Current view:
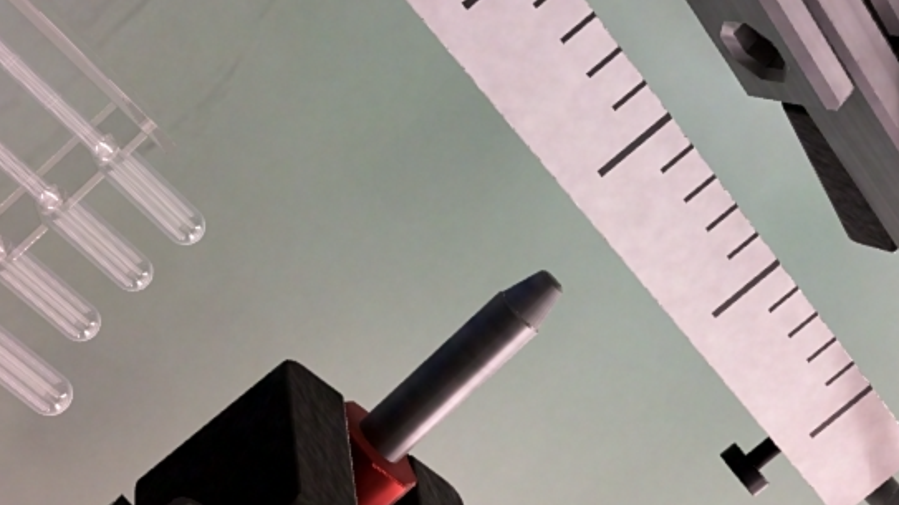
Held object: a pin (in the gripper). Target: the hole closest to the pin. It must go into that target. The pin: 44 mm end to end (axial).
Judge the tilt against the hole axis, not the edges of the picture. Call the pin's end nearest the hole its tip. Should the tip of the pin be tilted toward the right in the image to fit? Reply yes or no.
no
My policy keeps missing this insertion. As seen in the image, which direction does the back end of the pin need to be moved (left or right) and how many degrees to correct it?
Right, 6 degrees
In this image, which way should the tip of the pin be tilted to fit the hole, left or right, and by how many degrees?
Left, 6 degrees
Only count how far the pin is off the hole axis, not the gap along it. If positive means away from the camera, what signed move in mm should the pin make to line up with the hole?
-8.8 mm
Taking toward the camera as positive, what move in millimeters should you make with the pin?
8.8 mm
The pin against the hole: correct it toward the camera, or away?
toward the camera
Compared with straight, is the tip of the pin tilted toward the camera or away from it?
The tip is tilted 21° toward the camera.
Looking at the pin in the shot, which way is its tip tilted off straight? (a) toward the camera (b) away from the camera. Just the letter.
a
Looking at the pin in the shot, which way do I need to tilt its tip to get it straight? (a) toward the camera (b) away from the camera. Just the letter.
b
